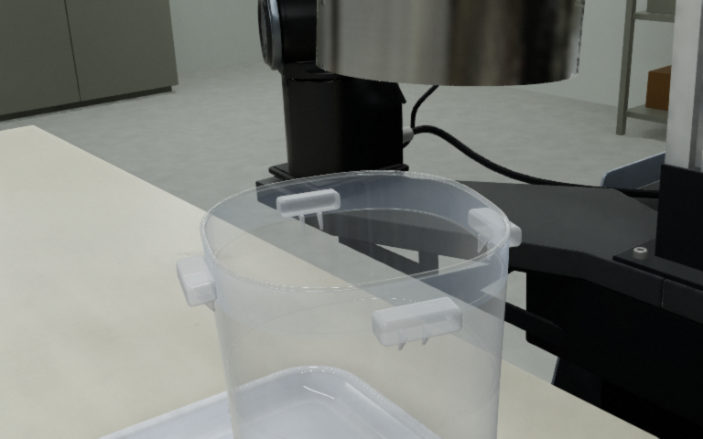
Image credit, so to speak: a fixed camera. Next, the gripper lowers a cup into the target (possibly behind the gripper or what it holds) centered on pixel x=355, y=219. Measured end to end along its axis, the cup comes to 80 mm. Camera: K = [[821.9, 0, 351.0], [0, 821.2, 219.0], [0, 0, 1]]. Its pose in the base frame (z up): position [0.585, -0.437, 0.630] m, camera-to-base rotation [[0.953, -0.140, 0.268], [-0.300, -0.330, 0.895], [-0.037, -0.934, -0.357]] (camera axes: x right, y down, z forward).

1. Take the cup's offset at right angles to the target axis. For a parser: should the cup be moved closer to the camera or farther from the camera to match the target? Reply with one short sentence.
It should be moved closer to the camera.

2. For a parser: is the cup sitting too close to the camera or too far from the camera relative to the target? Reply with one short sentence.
It is too far from the camera.

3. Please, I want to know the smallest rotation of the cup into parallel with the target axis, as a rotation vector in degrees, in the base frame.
[1, -4, 0]

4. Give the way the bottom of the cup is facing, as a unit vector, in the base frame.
[-0.07, -0.03, -1.00]

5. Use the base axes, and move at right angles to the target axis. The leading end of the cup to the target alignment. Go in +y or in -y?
-y

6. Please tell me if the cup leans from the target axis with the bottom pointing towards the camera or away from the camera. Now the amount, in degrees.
Towards, 3°

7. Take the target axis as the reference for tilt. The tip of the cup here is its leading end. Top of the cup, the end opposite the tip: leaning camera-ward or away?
Away

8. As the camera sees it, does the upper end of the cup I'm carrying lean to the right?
Yes

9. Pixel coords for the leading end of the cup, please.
x=445, y=65

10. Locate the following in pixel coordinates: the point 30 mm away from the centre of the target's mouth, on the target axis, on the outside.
x=350, y=104

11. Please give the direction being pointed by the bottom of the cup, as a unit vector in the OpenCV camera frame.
[-0.02, 0.95, 0.31]

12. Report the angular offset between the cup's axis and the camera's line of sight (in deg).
82°

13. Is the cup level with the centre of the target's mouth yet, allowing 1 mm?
No

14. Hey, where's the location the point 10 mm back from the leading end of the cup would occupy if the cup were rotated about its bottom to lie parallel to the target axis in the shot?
x=445, y=27

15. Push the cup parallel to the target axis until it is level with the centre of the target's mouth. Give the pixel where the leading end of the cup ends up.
x=444, y=184

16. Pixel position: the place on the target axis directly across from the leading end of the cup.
x=350, y=89

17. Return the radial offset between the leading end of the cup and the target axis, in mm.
36.5 mm
